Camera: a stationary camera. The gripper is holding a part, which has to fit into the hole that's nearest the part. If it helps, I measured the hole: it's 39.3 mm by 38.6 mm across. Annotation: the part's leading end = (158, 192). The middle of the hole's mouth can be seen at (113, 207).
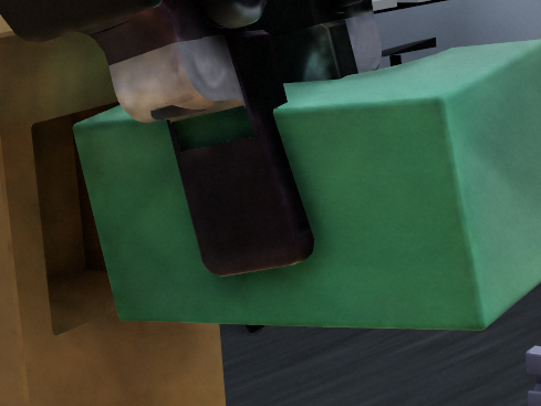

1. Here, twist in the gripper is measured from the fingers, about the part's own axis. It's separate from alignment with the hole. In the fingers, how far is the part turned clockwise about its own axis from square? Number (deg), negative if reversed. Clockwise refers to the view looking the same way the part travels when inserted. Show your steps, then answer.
Across its leading end, its midline runs from (136, 97) to (179, 285)
Square in the fingers, that would run from (143, 94) to (172, 288)
So it's rolled about 7° anticlockwise
Answer: -7

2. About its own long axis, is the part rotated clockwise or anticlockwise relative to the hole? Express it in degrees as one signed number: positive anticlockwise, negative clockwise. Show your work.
Across its leading end, its midline runs from (136, 97) to (179, 285)
Matched to the hole, that would run from (142, 94) to (173, 288)
So it's rolled about 6° anticlockwise
Answer: 6

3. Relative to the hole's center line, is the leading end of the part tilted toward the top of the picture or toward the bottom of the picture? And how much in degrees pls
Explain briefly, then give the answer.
Leading end at (158, 192)
50 mm back along its center line: (386, 184)
If it were straight, that would be at (392, 211)
The difference has a component of 25.7 px toward the top of the picture
At about 5.97 px/mm, that's 25.7 / 5.97 = 4.3 mm
Its rear end leans asin(4.3 / 50) = 5° that way, so its leading end points toward the bottom of the picture
Answer: down, 5°

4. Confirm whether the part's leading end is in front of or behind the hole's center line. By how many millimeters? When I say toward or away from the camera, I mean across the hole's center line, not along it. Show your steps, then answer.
Leading end at (158, 192), hole at (113, 207)
Gap along the axis ≈ 6.8 mm
Pushed straight in, it lands at (129, 190)
Its miss has a component of 14.7 px away from the viewer
Scale that way ≈ 3.42 px/mm
Offset = 14.7 / 3.42 = 4.3 mm
Answer: behind, 4.3 mm

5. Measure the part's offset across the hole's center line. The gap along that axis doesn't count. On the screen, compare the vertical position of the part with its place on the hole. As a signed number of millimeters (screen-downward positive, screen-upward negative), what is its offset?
-3.5 mm

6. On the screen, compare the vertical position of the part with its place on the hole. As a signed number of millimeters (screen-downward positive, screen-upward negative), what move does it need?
+3.5 mm

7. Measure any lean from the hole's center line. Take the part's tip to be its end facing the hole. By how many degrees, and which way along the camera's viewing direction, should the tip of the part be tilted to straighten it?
3° toward the camera

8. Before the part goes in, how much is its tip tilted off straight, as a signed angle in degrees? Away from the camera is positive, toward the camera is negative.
+3°
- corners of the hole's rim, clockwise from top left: (30, 124), (169, 88), (185, 280), (52, 337)
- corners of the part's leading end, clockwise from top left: (68, 124), (197, 71), (236, 251), (116, 322)
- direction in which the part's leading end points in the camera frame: [-0.81, 0.02, 0.59]
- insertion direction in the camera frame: [-0.83, -0.07, 0.55]
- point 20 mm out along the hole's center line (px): (199, 215)
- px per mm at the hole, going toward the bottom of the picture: 5.4
